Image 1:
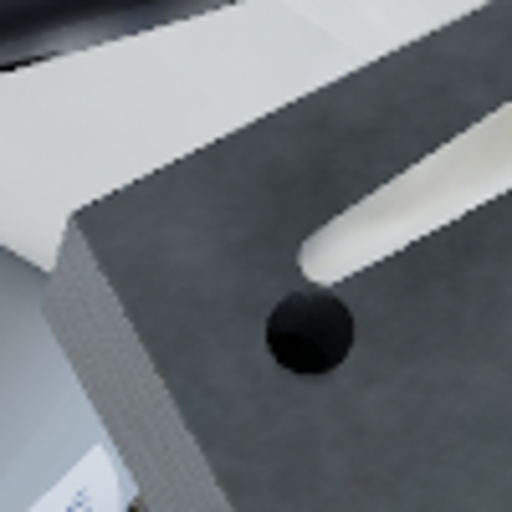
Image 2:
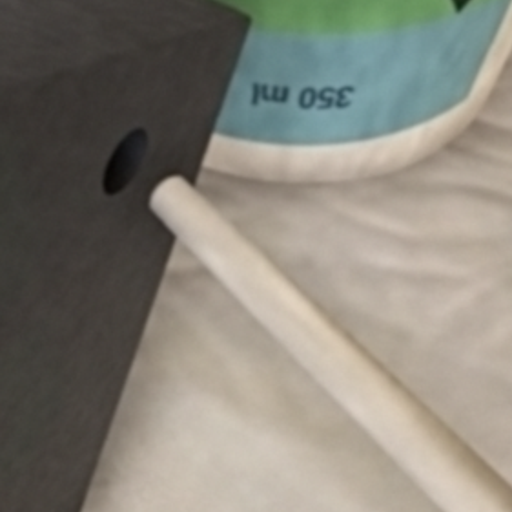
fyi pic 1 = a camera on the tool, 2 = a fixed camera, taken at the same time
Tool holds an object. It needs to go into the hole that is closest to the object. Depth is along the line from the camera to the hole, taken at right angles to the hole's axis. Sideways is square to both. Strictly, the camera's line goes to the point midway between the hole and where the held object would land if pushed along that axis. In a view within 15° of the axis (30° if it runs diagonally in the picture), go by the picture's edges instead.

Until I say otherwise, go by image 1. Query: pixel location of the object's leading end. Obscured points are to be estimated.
(320, 260)
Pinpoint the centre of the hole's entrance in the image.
(310, 332)
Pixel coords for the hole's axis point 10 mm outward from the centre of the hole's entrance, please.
(332, 295)
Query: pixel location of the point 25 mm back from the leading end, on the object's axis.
(475, 166)
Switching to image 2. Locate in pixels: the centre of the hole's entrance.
(125, 162)
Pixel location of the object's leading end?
(161, 188)
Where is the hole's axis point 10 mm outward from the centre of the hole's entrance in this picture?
(232, 221)
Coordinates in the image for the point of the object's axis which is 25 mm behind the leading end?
(390, 412)
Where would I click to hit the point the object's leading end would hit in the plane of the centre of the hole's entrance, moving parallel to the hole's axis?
(142, 177)
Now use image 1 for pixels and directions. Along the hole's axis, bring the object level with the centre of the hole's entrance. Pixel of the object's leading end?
(316, 267)
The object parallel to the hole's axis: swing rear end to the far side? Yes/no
No
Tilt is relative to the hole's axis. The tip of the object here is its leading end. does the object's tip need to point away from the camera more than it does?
yes
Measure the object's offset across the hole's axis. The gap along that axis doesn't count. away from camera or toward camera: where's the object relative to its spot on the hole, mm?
away from camera, 4 mm
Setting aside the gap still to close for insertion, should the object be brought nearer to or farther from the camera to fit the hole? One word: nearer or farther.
nearer
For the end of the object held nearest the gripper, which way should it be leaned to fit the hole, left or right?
left
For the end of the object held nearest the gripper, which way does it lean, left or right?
right
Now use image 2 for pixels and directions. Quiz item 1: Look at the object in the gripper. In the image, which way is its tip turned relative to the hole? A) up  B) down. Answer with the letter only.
A
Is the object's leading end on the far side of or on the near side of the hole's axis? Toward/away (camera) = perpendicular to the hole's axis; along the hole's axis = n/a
Far side
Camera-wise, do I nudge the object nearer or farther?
nearer
